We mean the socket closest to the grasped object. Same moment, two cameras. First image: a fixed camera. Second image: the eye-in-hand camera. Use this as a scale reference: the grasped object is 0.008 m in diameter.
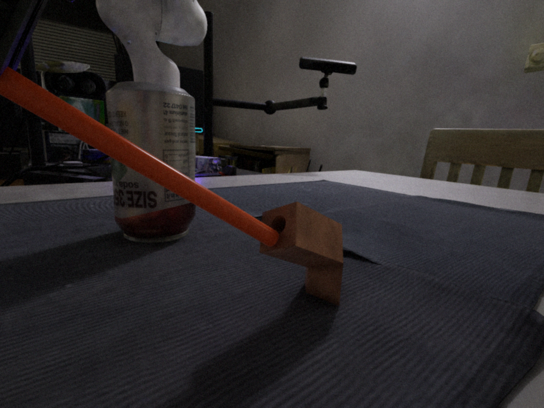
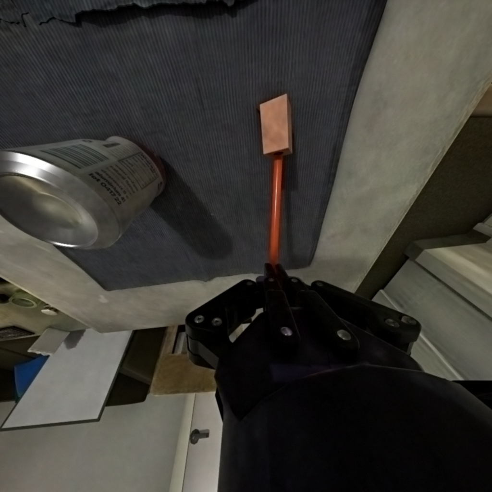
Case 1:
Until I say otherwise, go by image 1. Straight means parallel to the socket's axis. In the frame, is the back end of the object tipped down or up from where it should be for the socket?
up
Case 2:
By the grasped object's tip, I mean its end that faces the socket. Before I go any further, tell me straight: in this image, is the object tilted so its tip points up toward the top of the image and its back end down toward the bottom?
No
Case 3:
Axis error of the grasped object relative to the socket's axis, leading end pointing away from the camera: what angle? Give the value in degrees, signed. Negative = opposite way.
-8
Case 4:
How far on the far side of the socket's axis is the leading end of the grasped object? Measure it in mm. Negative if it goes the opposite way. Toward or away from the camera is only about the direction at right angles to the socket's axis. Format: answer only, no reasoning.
-1
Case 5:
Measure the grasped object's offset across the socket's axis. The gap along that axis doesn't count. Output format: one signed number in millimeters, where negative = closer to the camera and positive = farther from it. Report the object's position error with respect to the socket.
-1
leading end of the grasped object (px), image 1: (272, 238)
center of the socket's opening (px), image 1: (278, 224)
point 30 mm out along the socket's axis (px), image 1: (229, 204)
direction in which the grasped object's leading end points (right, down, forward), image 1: [0.71, 0.48, 0.52]
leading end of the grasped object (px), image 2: (278, 157)
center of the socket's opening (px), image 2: (278, 153)
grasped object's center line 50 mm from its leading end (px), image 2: (275, 208)
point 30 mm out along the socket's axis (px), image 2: (280, 186)
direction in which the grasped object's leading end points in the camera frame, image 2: [0.03, -0.99, -0.12]
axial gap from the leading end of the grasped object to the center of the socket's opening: 1 mm
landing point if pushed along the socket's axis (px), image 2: (278, 155)
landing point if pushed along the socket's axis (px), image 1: (274, 239)
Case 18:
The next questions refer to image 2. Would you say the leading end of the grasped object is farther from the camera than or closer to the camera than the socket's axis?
farther
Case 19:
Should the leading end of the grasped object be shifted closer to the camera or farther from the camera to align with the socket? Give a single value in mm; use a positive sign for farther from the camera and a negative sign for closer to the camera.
-7
